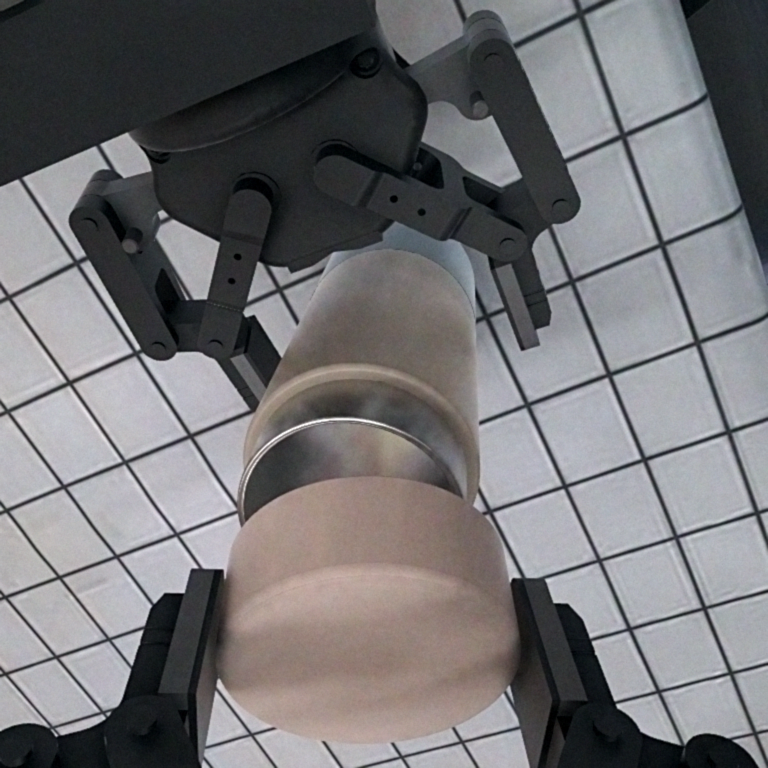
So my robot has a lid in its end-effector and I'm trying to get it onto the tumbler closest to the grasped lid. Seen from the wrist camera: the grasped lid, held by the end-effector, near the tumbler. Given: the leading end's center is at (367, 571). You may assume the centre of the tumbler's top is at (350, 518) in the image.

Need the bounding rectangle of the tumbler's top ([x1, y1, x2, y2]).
[236, 417, 466, 607]
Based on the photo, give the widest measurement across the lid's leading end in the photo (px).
276
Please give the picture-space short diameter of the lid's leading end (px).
174
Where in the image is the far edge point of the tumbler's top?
(334, 605)
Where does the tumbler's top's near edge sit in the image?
(368, 418)
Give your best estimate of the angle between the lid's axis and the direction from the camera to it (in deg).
52
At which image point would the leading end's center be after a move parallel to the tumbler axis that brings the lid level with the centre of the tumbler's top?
(373, 535)
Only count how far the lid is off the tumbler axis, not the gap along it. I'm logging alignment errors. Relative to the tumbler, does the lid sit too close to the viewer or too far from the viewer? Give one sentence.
It sits too far from the viewer.
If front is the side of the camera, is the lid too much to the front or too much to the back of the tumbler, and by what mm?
Too much to the back, 4 mm.
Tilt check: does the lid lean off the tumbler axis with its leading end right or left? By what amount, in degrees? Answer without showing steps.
9° left
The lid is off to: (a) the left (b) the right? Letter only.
b
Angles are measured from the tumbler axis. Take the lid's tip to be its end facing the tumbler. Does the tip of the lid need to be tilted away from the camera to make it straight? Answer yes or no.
yes
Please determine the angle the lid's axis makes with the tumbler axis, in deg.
14
